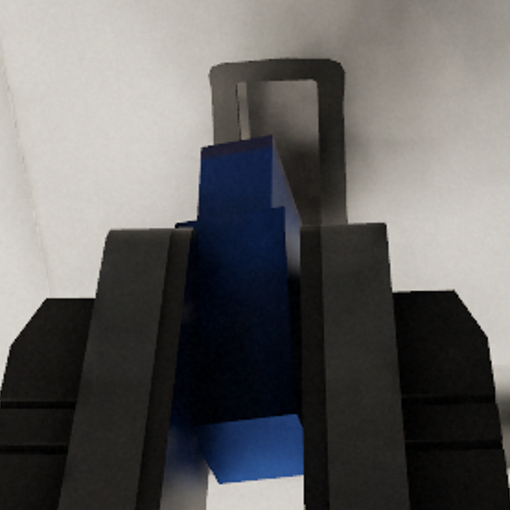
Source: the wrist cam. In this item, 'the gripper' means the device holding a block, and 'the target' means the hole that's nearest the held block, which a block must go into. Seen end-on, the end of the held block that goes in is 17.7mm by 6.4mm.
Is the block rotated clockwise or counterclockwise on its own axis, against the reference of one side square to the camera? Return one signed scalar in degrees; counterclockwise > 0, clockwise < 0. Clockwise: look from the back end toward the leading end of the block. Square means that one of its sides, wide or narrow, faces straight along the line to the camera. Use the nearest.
14.7

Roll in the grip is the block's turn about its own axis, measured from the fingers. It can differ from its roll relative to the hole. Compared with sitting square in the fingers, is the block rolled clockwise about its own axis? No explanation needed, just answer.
No

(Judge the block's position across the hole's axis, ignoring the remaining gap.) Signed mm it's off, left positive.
2 mm

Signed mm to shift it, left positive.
-2 mm

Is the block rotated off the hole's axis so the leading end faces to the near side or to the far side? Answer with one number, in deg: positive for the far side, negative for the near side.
-13.7

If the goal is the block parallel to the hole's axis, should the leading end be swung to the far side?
Yes

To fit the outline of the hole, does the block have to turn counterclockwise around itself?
No

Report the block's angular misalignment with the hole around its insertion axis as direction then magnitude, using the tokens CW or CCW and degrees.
CCW 10.4

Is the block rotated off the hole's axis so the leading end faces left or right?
Left

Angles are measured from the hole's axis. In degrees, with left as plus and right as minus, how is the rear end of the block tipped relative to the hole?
-2.7°

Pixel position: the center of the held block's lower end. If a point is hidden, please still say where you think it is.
[261, 207]

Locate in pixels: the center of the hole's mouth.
[281, 172]

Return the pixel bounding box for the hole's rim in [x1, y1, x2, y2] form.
[236, 79, 321, 255]

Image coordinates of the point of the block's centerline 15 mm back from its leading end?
[258, 340]

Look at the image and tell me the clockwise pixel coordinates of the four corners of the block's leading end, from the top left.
[200, 147], [272, 134], [315, 262], [251, 271]

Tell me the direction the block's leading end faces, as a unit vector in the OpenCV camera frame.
[0.04, -0.82, 0.57]

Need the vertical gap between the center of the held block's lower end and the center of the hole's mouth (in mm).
6

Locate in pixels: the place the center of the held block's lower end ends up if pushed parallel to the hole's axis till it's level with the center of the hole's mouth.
[264, 174]

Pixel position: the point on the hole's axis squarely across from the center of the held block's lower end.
[278, 206]
